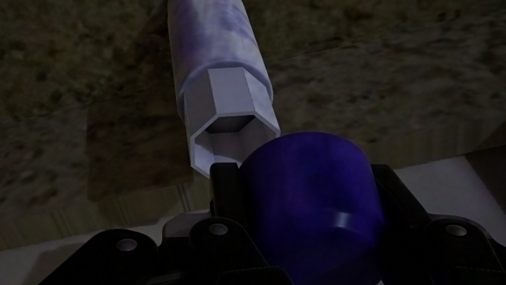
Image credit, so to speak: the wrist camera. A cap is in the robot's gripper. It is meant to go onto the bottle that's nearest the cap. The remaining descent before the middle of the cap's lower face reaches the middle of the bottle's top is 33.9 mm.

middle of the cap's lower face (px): x=301, y=178
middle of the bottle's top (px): x=235, y=148
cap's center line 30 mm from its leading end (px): x=320, y=271
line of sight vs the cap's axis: 47.2°
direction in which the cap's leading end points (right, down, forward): [-0.01, -0.67, 0.74]
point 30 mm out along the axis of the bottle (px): x=250, y=212
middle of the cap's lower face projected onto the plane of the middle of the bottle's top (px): x=276, y=108

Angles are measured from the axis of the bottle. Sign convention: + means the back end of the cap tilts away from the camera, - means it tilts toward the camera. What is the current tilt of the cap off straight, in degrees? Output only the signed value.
+4.2

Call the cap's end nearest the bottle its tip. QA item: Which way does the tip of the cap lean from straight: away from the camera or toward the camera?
The tip leans 4.2° toward the camera.

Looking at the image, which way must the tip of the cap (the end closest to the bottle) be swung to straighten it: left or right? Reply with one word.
left

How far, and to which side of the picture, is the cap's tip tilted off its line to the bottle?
5.3° to the right

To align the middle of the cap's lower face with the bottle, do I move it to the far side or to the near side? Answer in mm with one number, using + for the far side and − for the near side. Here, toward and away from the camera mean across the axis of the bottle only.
11.2

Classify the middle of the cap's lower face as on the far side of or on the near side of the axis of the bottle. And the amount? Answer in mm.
near side, 11.2 mm
